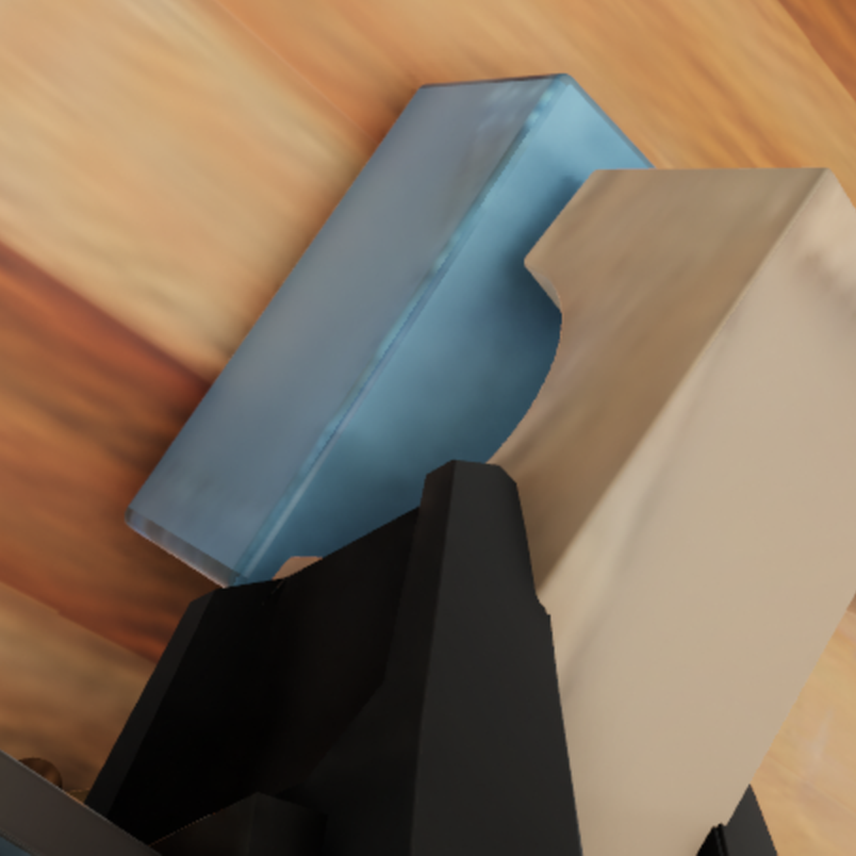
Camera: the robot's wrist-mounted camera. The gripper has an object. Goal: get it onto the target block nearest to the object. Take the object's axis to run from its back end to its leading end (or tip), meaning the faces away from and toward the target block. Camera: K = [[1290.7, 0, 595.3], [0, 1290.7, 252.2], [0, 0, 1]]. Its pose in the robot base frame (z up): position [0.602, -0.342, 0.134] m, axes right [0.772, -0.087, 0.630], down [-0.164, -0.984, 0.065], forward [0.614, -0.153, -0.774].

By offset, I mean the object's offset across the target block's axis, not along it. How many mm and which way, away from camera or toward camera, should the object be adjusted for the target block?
1.2 mm away from the camera.
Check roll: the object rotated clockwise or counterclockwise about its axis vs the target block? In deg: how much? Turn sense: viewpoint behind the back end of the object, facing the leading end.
7° clockwise
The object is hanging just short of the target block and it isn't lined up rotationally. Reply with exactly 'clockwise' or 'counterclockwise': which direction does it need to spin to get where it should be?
counterclockwise
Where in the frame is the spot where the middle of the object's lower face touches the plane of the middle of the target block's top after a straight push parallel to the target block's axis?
(461, 495)
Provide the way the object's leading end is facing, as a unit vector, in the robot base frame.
[-0.02, -0.02, -1.00]
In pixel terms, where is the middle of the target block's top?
(506, 388)
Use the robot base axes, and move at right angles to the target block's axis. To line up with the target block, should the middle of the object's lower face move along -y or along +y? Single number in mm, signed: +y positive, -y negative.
9.3
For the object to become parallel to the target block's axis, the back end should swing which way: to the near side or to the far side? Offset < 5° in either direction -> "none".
none
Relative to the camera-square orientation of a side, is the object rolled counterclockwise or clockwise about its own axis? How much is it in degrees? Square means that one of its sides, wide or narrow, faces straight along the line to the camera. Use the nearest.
22° clockwise
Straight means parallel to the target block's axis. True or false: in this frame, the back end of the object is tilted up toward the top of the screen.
True
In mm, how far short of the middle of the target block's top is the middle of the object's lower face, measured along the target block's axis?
5.1 mm
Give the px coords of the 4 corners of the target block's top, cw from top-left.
(569, 62), (725, 235), (441, 725), (216, 590)
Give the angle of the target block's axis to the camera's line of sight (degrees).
36
